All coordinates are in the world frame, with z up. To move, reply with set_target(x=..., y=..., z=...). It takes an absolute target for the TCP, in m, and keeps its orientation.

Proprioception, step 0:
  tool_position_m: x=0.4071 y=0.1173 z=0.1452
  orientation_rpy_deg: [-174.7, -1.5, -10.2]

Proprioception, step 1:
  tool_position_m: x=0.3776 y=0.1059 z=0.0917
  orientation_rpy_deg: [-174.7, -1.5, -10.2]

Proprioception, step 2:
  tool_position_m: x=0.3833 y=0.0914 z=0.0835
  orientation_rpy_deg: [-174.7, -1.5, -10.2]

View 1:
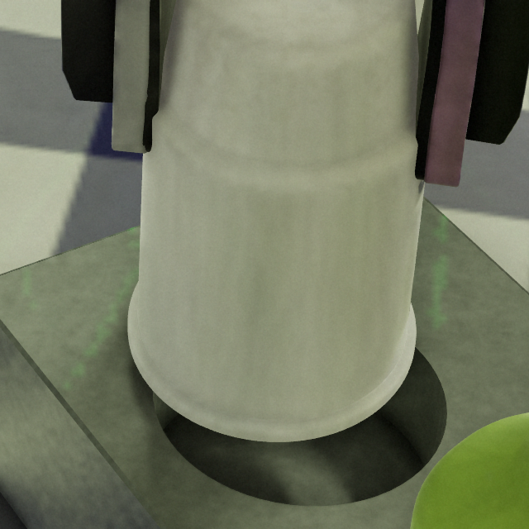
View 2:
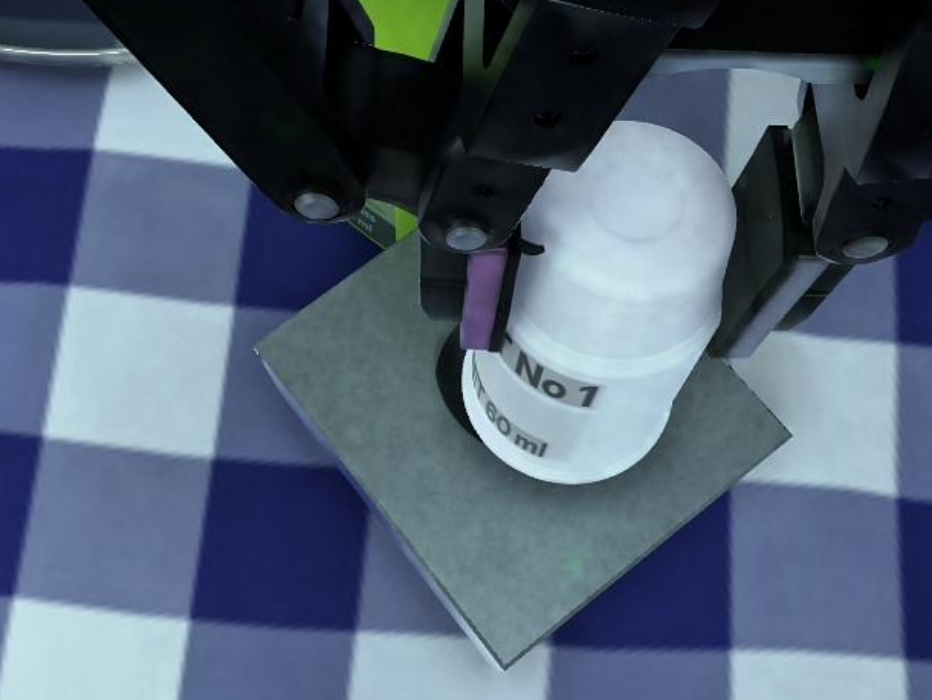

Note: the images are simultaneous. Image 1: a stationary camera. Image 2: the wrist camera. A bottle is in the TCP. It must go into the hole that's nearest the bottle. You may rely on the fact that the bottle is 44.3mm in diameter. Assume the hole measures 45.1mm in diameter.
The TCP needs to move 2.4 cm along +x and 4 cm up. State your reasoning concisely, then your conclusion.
Now at x=0.3833 y=0.0914 z=0.0835
Move by x=0.0240 y=0.0000 z=0.0400
x: 0.3833 + 0.0240 = 0.4073
y: 0.0914 + 0.0000 = 0.0914
z: 0.0835 + 0.0400 = 0.1235
So: set_target(x=0.4073, y=0.0914, z=0.1235)
